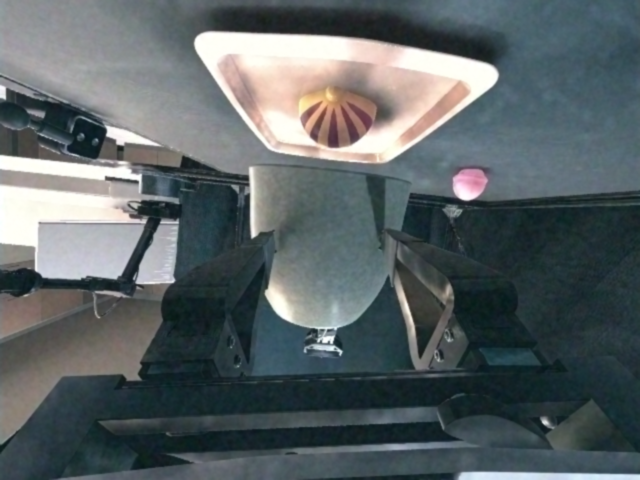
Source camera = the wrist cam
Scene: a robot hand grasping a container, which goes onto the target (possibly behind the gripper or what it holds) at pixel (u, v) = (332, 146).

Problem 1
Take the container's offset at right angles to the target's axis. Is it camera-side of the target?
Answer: No.
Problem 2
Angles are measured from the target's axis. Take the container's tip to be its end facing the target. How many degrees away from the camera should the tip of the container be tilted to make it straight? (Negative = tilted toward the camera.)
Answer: 4°
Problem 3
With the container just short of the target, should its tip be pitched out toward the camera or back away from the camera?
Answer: Back away from the camera
